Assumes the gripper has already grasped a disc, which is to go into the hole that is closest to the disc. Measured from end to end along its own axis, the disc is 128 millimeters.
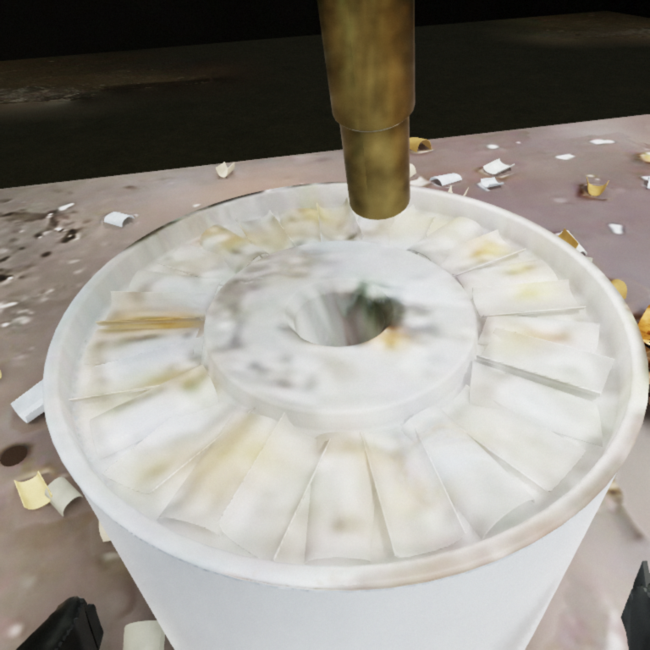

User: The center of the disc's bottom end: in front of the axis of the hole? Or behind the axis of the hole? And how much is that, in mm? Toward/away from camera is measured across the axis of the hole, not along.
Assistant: behind, 6.9 mm
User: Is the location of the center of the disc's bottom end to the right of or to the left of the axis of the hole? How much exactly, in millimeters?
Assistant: right, 9.4 mm
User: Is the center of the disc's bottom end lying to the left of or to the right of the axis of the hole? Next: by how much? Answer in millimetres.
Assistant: right, 9.4 mm
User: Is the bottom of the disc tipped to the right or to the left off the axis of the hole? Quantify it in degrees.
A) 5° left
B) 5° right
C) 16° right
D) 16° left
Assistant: B
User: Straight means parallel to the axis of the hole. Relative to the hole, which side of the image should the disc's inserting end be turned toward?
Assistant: Left
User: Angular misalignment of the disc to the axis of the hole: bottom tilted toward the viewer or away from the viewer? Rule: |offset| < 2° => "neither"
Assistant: away
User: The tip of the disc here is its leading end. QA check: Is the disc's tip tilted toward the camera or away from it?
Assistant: The tip is tilted 12° away from the camera.
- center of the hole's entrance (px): [338, 309]
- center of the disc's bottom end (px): [379, 200]
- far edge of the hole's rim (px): [340, 279]
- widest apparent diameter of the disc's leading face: 61 px
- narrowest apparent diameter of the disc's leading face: 39 px
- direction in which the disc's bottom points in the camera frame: [0.13, 0.61, 0.78]
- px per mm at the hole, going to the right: 4.2
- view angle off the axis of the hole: 52°
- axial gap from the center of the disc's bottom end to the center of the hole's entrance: 25.0 mm
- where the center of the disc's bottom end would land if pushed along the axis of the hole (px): [377, 292]
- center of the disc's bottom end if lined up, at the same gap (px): [335, 216]
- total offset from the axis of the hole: 11.6 mm
